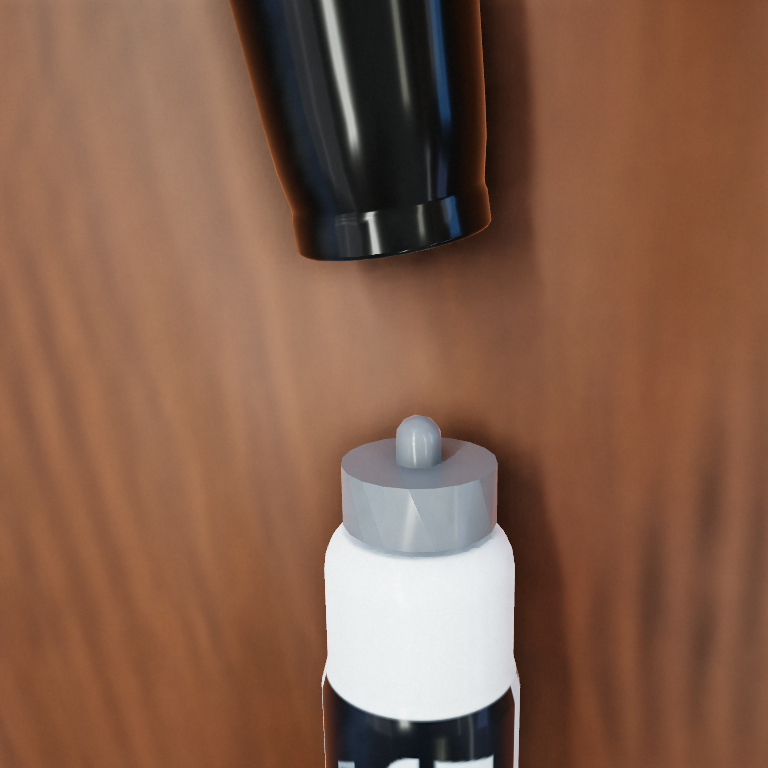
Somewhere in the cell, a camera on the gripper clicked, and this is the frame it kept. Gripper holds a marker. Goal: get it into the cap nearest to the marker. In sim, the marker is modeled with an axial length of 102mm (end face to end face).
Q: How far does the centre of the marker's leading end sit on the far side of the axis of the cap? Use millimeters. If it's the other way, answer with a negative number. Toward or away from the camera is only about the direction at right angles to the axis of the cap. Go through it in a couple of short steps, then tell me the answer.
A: Leading end at x=418, y=415, cap at x=394, y=236
Gap along the axis ≈ 14.7 mm
Pushed straight in, it lands at x=389, y=241
Its miss has a component of 3.5 px toward the camera
Scale that way ≈ 2.36 px/mm
Offset = 3.5 / 2.36 = 1.5 mm
So: -1.5

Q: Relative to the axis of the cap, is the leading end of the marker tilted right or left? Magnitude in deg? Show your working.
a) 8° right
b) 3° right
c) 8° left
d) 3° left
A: Leading end at x=418, y=415
20 mm back along its center line: x=420, y=633
If it were straight, that would be at x=452, y=620
The difference has a component of 32.9 px left
At about 11.24 px/mm, that's 32.9 / 11.24 = 2.9 mm
Its tail end leans asin(2.9 / 20) = 8° that way, so its leading end points right
So: a

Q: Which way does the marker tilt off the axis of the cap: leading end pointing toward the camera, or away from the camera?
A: away

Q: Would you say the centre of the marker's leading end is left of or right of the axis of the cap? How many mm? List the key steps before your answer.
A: Leading end at x=418, y=415, cap at x=394, y=236
Gap along the axis ≈ 14.7 mm
Pushed straight in, it lands at x=389, y=241
Its miss has a component of 5.6 px left
Scale that way ≈ 12.84 px/mm
Offset = 5.6 / 12.84 = 0.4 mm
So: 0.4 mm left

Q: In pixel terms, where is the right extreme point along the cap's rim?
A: x=482, y=222

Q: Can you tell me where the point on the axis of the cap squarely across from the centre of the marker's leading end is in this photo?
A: x=422, y=408
